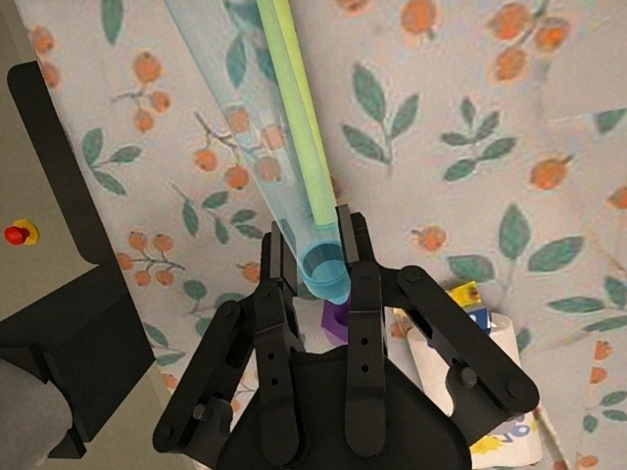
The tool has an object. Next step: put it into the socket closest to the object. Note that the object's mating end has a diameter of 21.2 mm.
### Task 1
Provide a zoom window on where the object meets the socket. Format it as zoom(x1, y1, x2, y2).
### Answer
zoom(260, 210, 420, 370)
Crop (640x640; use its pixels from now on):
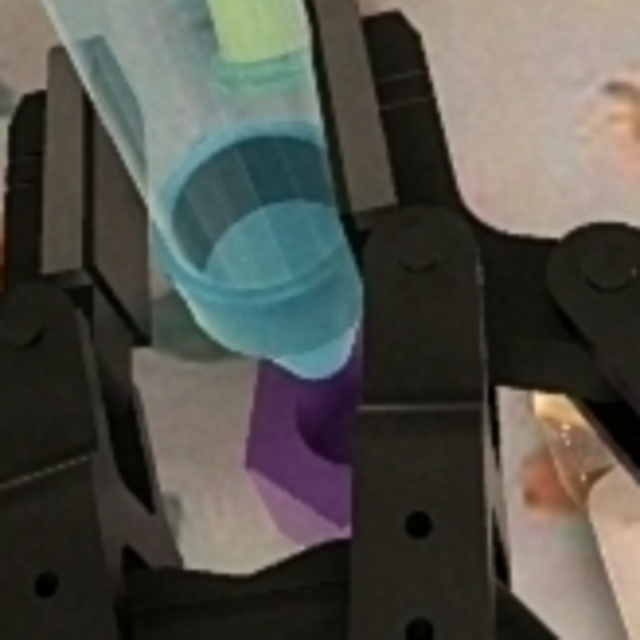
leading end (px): [318, 351]
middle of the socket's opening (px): [355, 408]
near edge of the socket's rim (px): [374, 462]
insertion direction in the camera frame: [0.25, 0.66, 0.71]
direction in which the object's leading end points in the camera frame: [0.26, 0.65, 0.71]
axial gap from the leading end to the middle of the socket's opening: 22.5 mm
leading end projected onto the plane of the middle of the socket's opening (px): [341, 414]
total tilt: 1°
